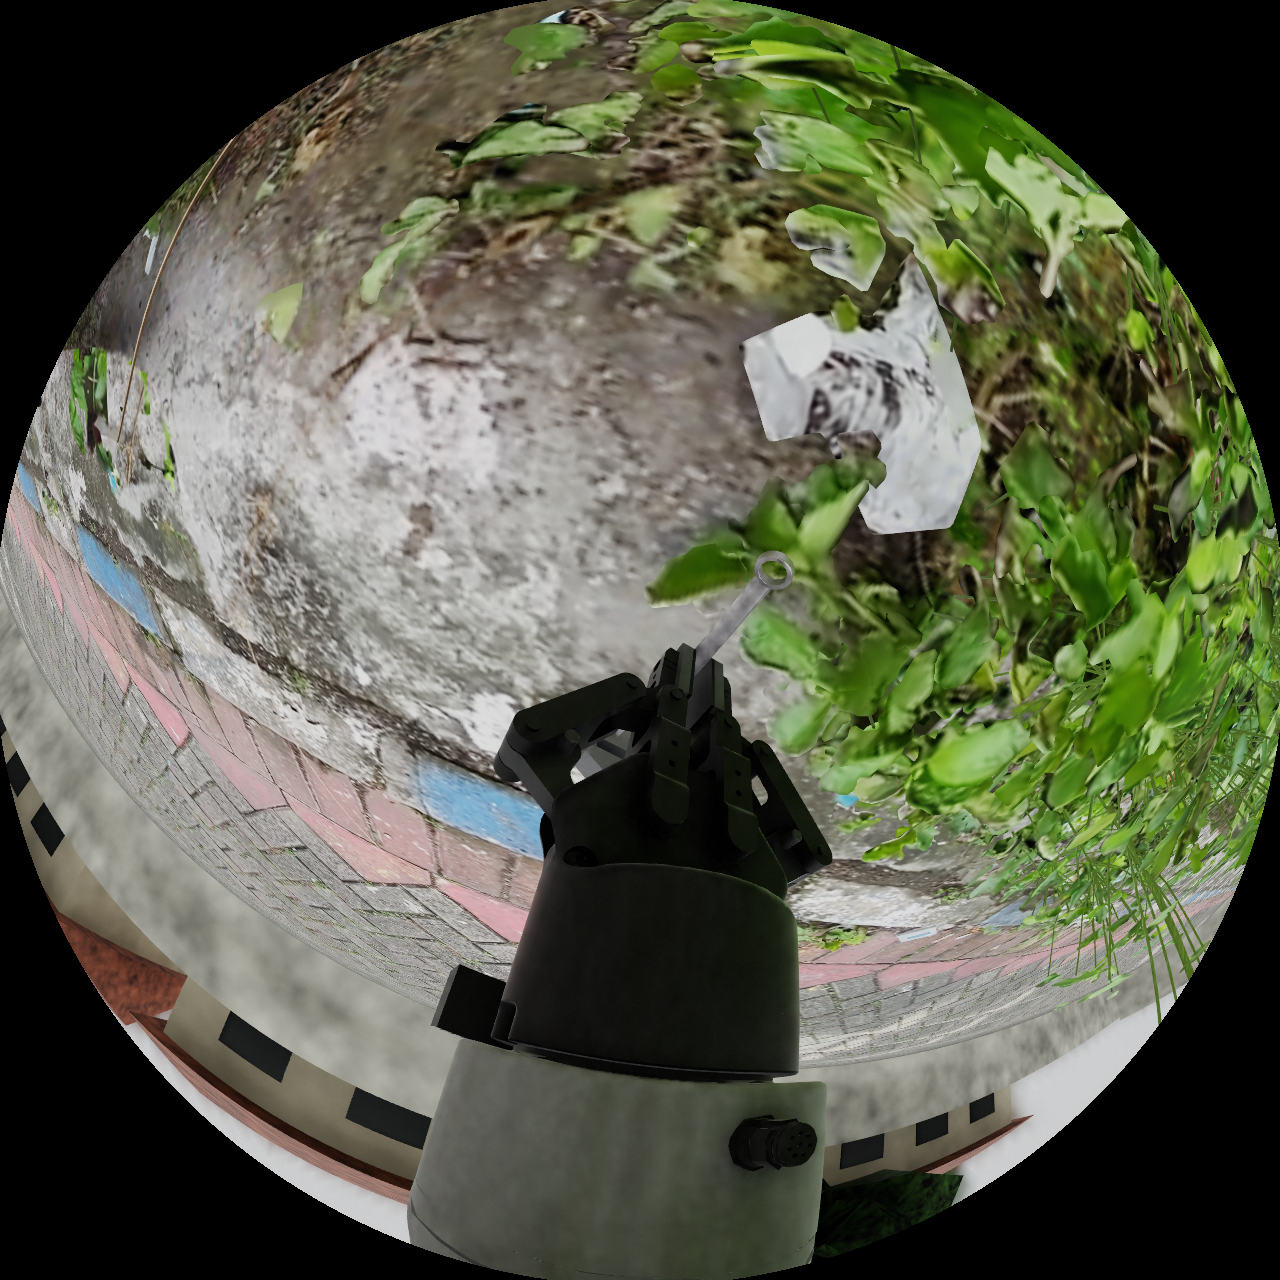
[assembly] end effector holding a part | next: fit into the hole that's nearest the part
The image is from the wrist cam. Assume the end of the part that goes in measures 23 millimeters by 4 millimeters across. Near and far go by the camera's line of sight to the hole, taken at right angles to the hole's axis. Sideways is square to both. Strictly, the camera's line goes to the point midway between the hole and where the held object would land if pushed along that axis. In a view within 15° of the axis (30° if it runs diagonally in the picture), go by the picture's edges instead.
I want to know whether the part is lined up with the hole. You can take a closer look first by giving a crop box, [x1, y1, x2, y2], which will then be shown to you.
[580, 690, 680, 790]
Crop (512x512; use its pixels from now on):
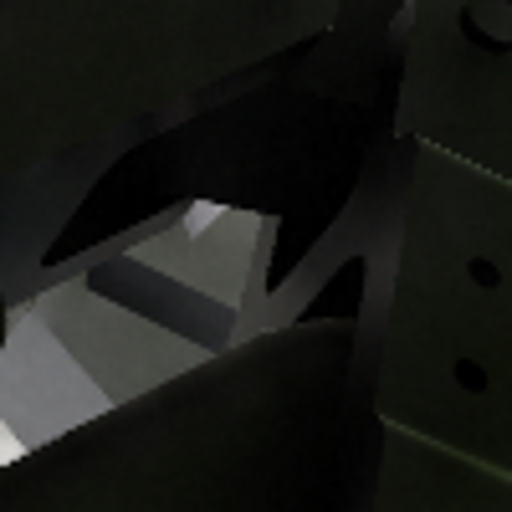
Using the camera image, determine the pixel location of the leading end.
[237, 257]
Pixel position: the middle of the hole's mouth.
[187, 312]
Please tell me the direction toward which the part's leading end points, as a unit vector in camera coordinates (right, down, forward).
[-0.45, 0.64, 0.63]
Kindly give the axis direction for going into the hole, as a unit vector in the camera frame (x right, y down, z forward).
[-0.50, 0.67, 0.55]
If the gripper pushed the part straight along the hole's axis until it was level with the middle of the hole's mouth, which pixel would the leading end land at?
[178, 322]
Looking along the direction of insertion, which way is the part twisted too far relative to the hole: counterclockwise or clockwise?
clockwise
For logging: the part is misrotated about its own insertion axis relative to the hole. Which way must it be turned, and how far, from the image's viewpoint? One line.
counterclockwise 10.5 degrees
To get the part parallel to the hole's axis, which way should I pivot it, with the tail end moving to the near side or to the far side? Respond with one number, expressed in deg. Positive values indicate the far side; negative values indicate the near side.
5.3
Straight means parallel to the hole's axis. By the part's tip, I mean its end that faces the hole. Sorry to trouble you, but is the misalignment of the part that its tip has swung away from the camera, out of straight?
Yes
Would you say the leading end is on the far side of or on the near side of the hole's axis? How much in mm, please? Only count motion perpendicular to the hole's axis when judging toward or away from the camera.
near side, 2.2 mm
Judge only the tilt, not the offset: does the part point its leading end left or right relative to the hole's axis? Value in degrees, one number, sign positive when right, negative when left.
0.1
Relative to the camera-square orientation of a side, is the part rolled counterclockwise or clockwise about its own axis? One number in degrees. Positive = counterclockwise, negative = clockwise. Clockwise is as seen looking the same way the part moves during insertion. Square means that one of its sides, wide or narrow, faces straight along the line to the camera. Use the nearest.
10.5
